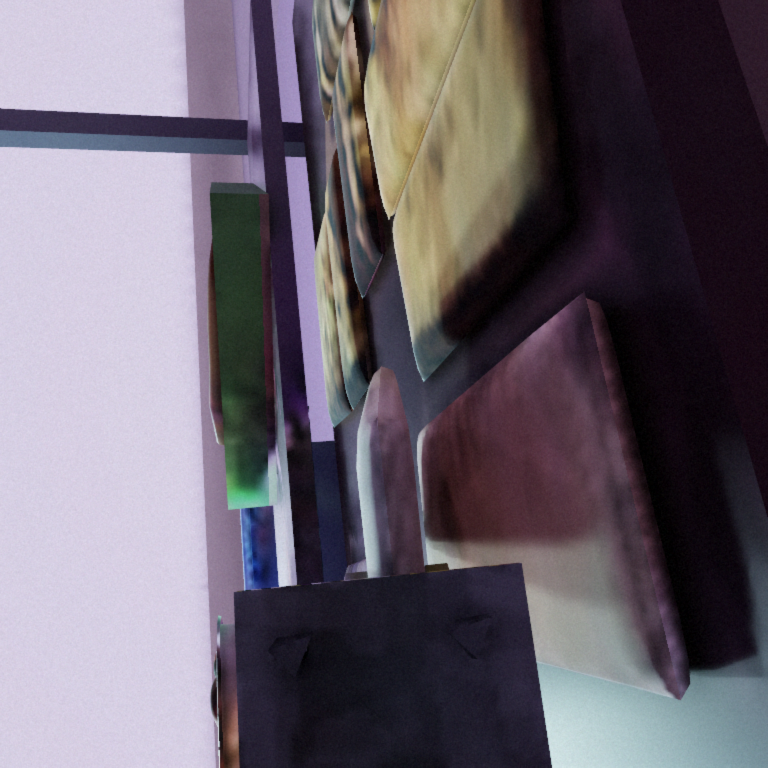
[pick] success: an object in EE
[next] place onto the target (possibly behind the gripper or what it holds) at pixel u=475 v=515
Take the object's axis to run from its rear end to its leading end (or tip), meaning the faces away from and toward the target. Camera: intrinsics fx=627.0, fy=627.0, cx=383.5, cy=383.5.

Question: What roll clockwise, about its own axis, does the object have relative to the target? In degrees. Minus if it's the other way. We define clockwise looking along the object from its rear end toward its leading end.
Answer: 21

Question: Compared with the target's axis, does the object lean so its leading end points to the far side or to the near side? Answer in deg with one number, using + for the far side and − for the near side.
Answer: -15

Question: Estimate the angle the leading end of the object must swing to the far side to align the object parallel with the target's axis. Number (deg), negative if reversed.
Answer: 15

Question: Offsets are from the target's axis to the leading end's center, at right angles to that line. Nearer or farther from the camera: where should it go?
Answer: farther

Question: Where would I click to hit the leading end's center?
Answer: (415, 520)

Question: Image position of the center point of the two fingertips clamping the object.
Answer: (400, 611)

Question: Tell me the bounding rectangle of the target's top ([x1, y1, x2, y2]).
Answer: [417, 358, 591, 650]

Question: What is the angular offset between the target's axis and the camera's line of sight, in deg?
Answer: 69°

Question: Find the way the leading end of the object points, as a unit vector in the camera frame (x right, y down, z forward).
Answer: [0.99, -0.10, -0.01]

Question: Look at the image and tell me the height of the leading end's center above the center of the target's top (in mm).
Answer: 25 mm

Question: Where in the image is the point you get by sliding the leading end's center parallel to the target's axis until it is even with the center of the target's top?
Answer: (484, 512)
